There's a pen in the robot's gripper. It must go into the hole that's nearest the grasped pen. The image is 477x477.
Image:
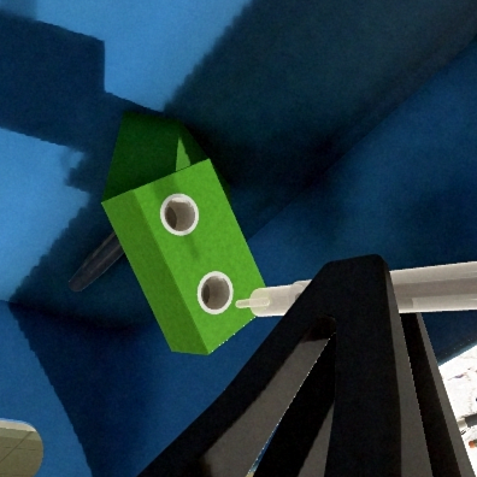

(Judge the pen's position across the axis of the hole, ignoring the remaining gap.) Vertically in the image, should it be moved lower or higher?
Higher
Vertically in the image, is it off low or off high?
Low
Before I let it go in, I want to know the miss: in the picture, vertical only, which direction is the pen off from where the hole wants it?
Down
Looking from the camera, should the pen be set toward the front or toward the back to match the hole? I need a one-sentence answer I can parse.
It should be set toward the front.
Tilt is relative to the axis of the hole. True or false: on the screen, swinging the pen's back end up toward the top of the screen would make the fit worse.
True
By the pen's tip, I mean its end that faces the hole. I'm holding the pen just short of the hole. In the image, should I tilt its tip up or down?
Up
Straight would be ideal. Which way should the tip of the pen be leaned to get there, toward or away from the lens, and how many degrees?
Away from the lens, 4°
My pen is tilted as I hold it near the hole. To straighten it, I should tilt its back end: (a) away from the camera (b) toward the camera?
b
